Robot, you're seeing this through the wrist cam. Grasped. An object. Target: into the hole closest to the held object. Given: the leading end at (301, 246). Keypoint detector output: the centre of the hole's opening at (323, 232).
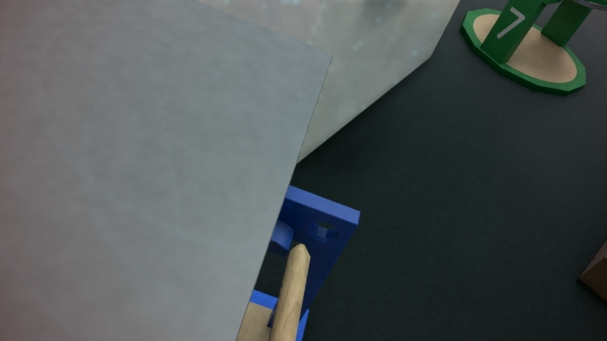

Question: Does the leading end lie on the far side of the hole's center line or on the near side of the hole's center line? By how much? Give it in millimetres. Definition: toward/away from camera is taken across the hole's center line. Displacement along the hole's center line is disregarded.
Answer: 2.3 mm to the near side
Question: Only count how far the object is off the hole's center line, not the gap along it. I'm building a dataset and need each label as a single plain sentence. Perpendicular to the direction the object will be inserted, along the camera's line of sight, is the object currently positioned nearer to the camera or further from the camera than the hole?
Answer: It is positioned nearer to the camera.
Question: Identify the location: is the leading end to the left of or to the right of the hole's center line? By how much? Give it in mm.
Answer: 7.3 mm left
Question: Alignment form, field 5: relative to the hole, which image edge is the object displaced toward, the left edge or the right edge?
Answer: Left edge
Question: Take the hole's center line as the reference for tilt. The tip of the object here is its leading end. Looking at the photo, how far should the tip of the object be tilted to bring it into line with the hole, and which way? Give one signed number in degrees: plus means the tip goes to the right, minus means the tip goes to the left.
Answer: 2.8°
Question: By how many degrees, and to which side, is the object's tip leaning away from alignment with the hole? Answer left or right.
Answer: 2.8 degrees, left
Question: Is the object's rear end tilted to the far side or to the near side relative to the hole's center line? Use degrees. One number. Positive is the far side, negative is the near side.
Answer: -12.3
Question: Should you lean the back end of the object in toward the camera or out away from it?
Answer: away
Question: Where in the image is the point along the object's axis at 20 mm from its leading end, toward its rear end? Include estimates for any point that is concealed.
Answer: (294, 281)
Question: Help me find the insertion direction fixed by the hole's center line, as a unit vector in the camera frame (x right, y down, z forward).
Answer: [0.21, -0.66, 0.72]
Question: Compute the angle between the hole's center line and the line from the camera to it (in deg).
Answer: 49.9
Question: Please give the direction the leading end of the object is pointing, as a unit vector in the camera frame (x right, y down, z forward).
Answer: [0.13, -0.51, 0.85]
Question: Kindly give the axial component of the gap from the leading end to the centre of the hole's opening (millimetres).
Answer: 12.1
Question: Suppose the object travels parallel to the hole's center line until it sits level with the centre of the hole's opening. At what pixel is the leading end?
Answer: (307, 224)
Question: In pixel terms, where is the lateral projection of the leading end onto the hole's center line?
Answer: (318, 255)
